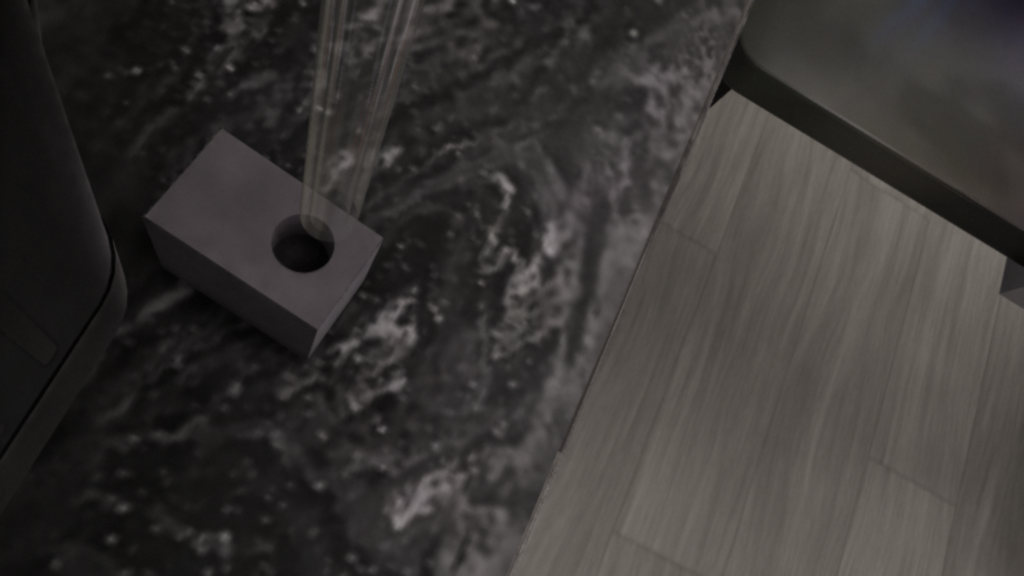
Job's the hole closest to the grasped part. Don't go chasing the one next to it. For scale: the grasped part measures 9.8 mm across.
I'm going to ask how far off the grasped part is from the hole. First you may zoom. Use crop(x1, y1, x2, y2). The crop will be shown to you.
crop(210, 120, 410, 320)
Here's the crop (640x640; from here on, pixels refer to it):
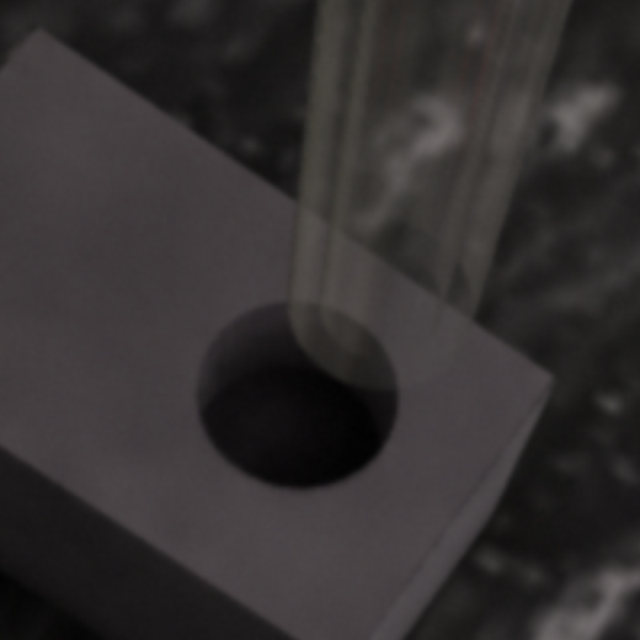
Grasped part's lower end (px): (381, 303)
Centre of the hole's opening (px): (298, 394)
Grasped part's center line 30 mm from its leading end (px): (429, 67)
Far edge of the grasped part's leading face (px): (398, 221)
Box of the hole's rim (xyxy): [195, 301, 398, 488]
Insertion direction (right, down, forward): [-0.30, 0.25, 0.92]
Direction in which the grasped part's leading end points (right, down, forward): [-0.29, 0.26, 0.92]
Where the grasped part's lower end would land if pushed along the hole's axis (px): (366, 363)
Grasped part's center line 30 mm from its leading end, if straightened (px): (438, 70)

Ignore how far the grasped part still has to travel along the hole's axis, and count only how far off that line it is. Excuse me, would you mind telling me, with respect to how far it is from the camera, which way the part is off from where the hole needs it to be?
Too far from the camera

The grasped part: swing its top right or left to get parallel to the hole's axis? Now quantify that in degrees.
Right, 1°

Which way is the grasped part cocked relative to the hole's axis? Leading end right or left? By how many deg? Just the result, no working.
Right, 1°
